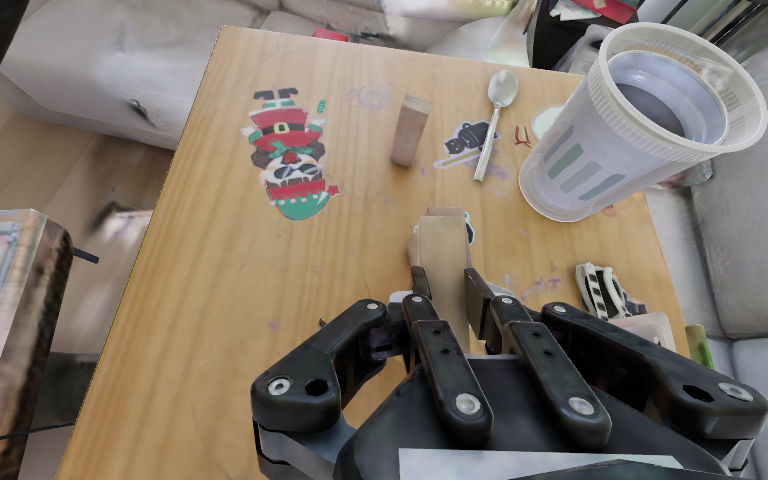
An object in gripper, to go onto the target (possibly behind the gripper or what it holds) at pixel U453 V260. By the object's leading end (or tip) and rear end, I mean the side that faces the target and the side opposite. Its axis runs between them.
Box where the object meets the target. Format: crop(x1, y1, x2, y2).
crop(210, 120, 570, 480)
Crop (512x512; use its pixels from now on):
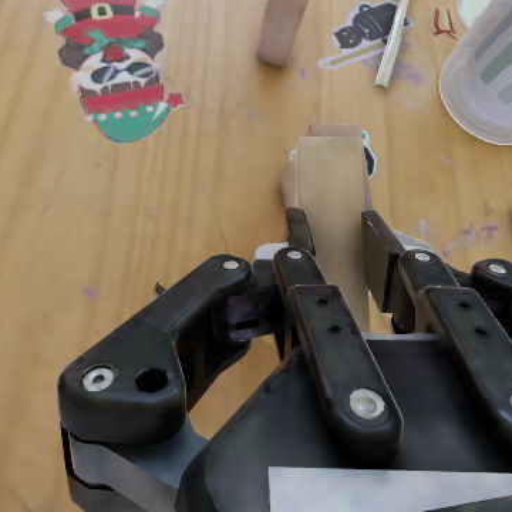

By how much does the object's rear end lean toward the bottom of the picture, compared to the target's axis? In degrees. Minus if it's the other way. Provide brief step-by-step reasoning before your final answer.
Leading end at [326, 236]
10 mm back along its center line: [330, 233]
If it were straight, that would be at [333, 231]
The difference has a component of 2.9 px toward the bottom of the picture
At about 2.56 px/mm, that's 2.9 / 2.56 = 1.1 mm
Its rear end leans asin(1.1 / 10) = 6° that way, so its leading end points toward the top of the picture
Answer: 6

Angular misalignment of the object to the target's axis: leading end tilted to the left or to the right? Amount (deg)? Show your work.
Leading end at [326, 236]
10 mm back along its center line: [330, 233]
If it were straight, that would be at [333, 231]
The difference has a component of 3.2 px to the left
At about 2.54 px/mm, that's 3.2 / 2.54 = 1.3 mm
Its rear end leans asin(1.3 / 10) = 7° that way, so its leading end points to the right
Answer: Right, 7°

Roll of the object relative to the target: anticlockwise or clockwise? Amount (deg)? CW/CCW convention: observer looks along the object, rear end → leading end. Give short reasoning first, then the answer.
Across its leading end, its midline runs from [323, 148] to [328, 336]
Matched to the target, that would run from [318, 148] to [335, 336]
So it's rolled about 4° clockwise
Answer: Clockwise, 4°

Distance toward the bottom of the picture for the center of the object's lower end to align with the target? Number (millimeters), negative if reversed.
-19.0

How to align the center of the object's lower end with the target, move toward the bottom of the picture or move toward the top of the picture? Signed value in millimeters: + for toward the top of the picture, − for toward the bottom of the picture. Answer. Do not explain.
19.0

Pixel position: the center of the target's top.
[346, 199]

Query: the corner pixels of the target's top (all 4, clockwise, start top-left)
[309, 122], [361, 122], [387, 286], [328, 289]

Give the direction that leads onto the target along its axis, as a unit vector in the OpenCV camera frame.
[-0.11, 0.37, 0.92]

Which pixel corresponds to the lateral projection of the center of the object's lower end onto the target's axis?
[351, 193]

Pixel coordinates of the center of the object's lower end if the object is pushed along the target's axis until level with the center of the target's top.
[320, 241]

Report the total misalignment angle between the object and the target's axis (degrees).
10°
